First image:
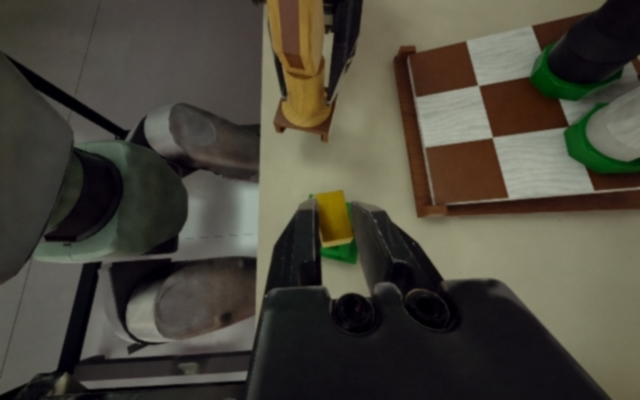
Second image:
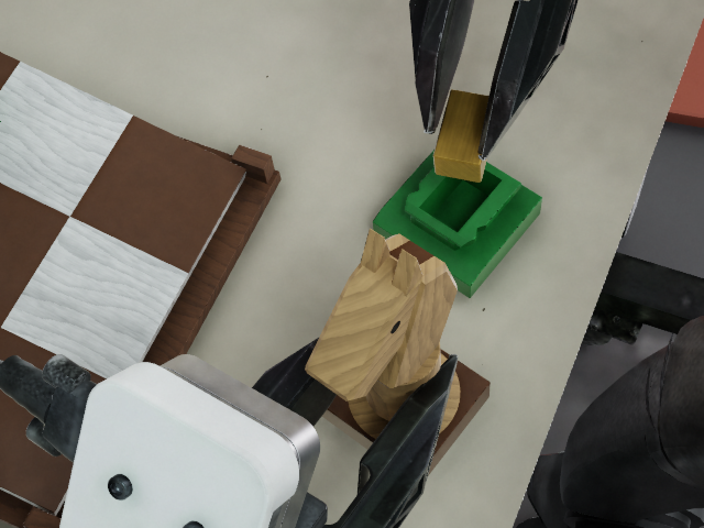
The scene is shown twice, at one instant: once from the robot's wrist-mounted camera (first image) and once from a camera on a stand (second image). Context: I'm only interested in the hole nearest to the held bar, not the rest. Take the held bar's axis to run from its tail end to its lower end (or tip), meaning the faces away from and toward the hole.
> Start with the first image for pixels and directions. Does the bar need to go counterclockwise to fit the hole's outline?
No
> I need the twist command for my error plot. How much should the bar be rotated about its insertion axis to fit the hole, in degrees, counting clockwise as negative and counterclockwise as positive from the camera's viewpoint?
-23°
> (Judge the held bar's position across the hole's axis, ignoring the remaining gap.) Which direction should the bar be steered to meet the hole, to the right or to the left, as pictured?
It should be steered to the right.
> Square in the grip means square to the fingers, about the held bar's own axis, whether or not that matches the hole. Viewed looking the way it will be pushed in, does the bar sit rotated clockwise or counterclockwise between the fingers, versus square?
counterclockwise
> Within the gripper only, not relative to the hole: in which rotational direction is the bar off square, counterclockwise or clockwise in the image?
Counterclockwise
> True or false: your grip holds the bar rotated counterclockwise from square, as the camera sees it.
True
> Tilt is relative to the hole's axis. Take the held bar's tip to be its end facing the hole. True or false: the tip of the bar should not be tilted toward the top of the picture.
False
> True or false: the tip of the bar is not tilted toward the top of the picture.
True
